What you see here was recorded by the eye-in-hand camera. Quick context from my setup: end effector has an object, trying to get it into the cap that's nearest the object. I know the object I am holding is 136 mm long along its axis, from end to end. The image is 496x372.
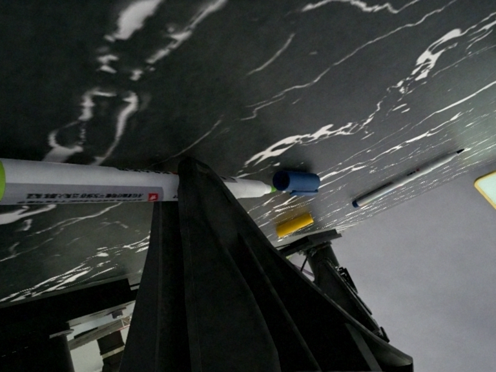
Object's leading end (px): (275, 189)
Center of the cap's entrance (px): (281, 180)
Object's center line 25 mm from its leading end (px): (249, 188)
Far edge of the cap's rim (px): (273, 180)
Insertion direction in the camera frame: [0.56, 0.02, 0.83]
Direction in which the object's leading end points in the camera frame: [0.55, 0.02, 0.83]
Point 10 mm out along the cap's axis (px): (271, 180)
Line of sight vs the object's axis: 29°
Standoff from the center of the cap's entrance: 2.2 mm
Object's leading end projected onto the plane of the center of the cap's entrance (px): (277, 189)
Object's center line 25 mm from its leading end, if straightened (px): (249, 188)
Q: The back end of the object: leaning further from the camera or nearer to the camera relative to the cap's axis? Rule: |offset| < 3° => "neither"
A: neither
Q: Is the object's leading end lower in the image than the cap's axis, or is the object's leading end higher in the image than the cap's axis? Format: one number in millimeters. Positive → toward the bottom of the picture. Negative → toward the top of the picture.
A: +4.6
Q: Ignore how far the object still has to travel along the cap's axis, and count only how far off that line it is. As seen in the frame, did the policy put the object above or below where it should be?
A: Below
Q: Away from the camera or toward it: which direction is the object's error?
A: Away from the camera.
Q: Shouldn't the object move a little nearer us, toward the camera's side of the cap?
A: Yes
